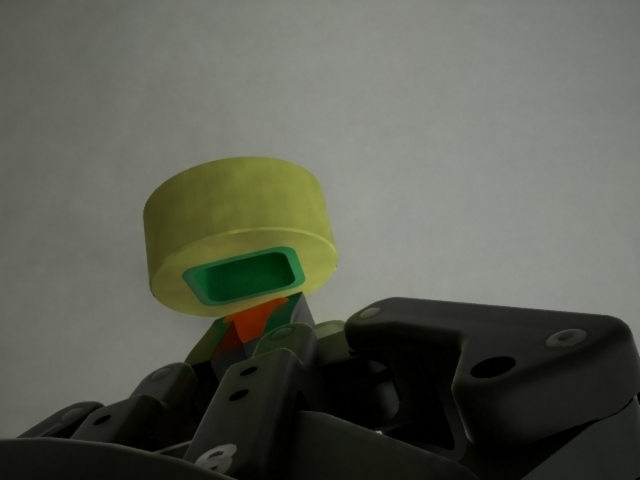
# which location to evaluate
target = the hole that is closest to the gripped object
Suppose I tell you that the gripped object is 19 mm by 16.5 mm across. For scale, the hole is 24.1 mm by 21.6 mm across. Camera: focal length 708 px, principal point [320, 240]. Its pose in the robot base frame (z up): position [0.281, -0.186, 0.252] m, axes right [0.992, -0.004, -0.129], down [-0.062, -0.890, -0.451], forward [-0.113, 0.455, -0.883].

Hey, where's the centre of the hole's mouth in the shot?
[246, 278]
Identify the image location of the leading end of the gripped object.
[260, 307]
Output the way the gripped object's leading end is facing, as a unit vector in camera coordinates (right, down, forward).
[-0.30, -0.92, 0.23]
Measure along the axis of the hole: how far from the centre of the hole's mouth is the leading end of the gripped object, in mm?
7.5 mm
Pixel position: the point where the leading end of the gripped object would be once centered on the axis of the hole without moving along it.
[250, 304]
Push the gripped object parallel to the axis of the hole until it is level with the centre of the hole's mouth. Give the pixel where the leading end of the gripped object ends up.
[255, 282]
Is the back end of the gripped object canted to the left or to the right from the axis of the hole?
Right
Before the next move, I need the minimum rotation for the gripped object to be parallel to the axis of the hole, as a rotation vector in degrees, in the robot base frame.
[-14, -3, -5]
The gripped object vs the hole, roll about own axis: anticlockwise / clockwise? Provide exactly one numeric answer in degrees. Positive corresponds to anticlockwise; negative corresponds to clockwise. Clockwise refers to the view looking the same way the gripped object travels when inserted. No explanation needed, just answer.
8
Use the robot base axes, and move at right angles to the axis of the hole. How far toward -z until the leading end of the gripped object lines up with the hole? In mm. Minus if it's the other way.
-3.8
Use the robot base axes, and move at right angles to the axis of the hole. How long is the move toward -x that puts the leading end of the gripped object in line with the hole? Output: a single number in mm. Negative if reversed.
1.7
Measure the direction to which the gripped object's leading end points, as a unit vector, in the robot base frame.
[-0.27, 0.93, 0.25]
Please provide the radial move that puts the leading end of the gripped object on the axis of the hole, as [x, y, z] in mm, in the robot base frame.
[-1.7, -0.3, 3.8]
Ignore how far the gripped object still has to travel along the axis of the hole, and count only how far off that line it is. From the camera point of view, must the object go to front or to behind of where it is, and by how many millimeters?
To front, 3.5 mm
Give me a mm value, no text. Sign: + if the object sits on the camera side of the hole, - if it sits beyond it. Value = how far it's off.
-3.5
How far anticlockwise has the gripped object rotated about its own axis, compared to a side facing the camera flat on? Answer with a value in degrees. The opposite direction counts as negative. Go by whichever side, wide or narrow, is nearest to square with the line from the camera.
14
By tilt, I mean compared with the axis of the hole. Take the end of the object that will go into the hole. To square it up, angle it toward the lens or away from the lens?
Away from the lens
